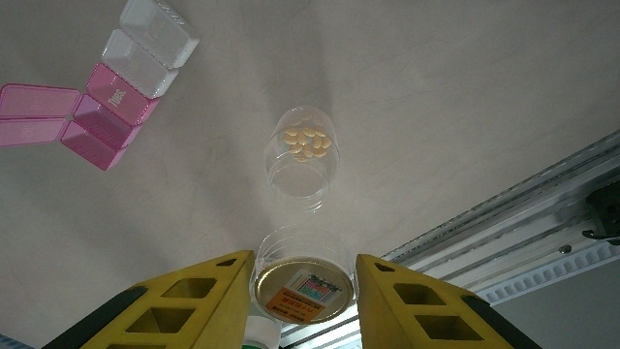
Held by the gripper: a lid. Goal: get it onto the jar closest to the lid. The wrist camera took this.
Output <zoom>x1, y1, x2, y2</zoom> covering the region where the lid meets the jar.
<zoom>190, 80, 410, 300</zoom>
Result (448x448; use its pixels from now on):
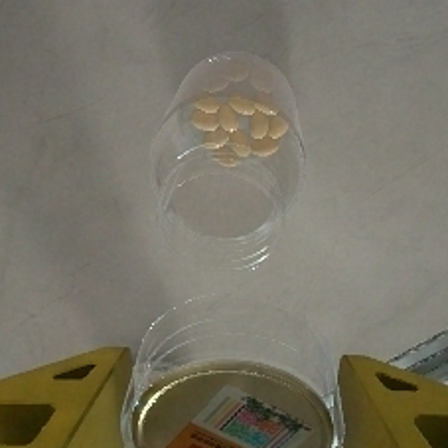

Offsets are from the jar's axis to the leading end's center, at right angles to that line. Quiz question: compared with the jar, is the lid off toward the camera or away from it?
Away from it
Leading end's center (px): (235, 370)
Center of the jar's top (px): (219, 225)
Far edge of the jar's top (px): (214, 276)
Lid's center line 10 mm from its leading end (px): (233, 413)
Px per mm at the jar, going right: 3.9
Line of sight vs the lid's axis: 47°
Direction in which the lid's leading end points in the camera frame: [0.03, -0.45, 0.89]
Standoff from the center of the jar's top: 38.2 mm
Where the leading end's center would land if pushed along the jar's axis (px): (242, 256)
